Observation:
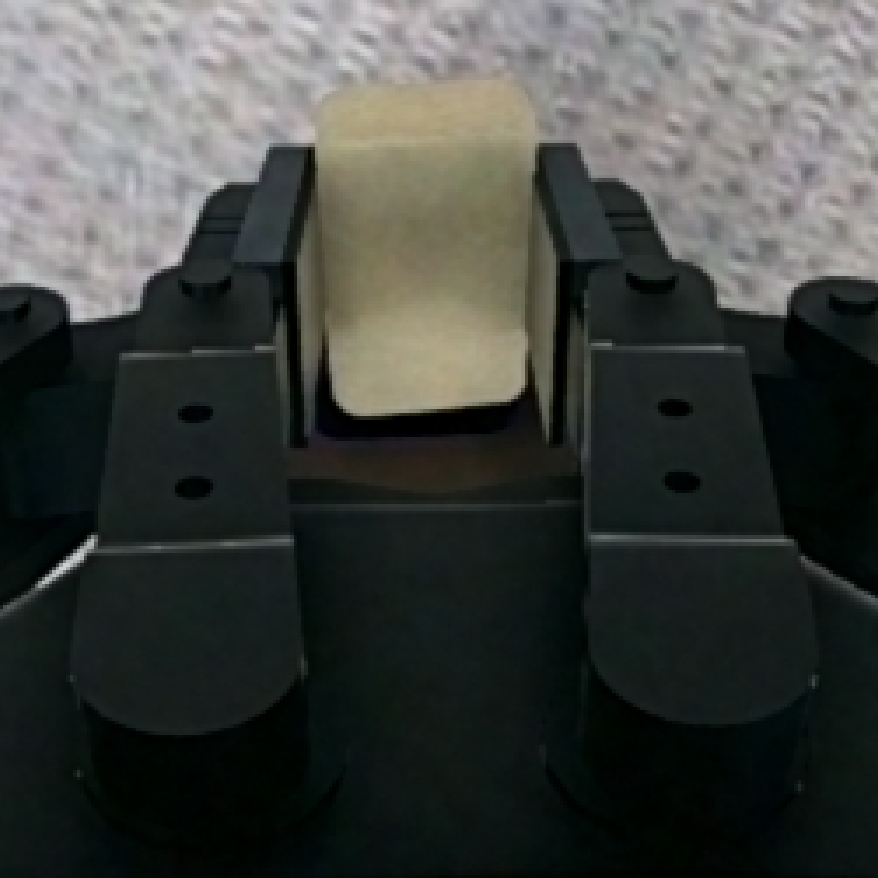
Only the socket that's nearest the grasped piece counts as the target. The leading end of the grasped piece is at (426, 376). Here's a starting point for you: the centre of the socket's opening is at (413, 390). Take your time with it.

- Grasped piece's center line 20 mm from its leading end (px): (425, 258)
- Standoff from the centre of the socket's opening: 2.4 mm
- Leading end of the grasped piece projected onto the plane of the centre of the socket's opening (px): (426, 389)
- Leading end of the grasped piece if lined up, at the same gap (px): (413, 377)
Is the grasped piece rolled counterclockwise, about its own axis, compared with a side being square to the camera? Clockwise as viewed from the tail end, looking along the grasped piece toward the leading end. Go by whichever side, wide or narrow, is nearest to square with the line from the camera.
Yes
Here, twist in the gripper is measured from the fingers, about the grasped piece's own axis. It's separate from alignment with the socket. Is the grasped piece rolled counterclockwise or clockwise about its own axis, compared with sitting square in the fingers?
Counterclockwise
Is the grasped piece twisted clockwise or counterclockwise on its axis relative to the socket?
Counterclockwise
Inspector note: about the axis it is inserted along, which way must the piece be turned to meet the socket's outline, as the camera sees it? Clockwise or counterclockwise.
clockwise
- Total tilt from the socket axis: 1.9°
